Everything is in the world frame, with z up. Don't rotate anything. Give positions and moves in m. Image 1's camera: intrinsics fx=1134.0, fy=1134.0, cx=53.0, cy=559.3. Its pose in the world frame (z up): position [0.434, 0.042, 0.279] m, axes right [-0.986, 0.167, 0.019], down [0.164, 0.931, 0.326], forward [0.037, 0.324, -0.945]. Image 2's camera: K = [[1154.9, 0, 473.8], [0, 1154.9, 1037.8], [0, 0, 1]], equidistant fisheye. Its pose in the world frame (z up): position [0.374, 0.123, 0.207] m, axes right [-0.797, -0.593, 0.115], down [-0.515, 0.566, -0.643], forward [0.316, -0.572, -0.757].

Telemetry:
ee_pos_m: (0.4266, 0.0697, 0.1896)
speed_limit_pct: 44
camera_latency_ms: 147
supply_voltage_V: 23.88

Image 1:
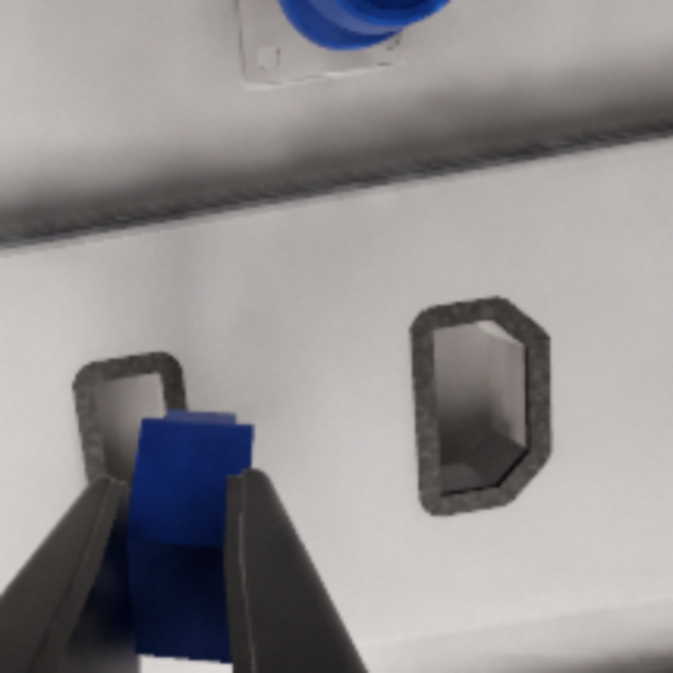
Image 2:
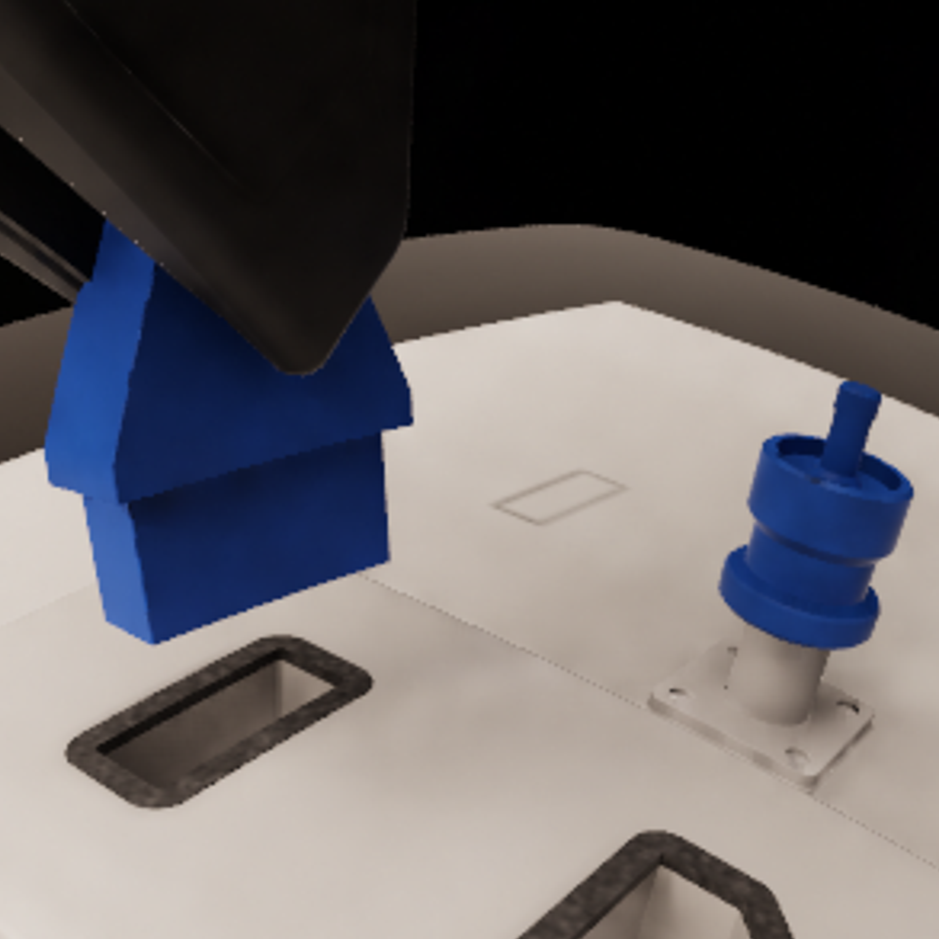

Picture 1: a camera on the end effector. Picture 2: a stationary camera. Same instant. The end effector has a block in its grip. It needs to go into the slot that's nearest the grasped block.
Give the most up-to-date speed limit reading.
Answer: 44%
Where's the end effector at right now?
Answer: (0.4266, 0.0697, 0.1896)
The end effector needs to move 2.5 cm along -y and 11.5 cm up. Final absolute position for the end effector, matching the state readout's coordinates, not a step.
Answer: (0.4266, 0.0447, 0.3046)
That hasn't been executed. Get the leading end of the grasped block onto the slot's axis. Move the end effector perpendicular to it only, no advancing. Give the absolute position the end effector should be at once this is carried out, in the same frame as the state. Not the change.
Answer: (0.4308, 0.0683, 0.1896)
